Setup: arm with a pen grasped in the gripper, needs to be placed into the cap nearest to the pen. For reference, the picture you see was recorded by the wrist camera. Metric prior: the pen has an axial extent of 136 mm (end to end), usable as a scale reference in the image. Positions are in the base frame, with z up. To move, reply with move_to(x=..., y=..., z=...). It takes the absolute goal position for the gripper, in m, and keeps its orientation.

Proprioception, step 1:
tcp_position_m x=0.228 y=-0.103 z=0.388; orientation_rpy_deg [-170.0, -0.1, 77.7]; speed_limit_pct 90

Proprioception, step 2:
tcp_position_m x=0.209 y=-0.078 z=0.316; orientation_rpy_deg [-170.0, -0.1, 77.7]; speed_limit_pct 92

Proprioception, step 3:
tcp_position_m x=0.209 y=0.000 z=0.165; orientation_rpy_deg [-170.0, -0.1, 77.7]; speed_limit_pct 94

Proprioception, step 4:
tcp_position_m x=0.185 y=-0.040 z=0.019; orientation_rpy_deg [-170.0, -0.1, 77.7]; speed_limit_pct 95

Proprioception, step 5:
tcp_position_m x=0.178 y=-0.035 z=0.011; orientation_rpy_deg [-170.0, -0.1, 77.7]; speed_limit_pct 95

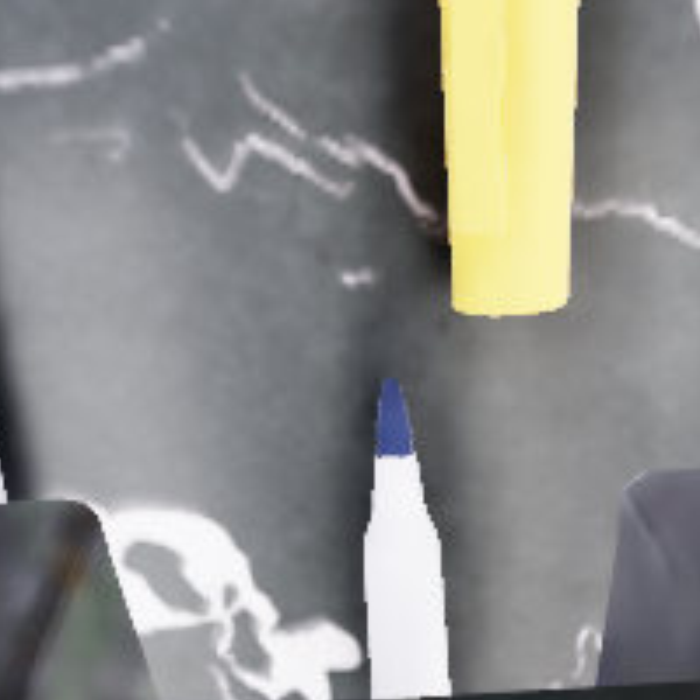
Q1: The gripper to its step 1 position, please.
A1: move_to(x=0.228, y=-0.103, z=0.388)
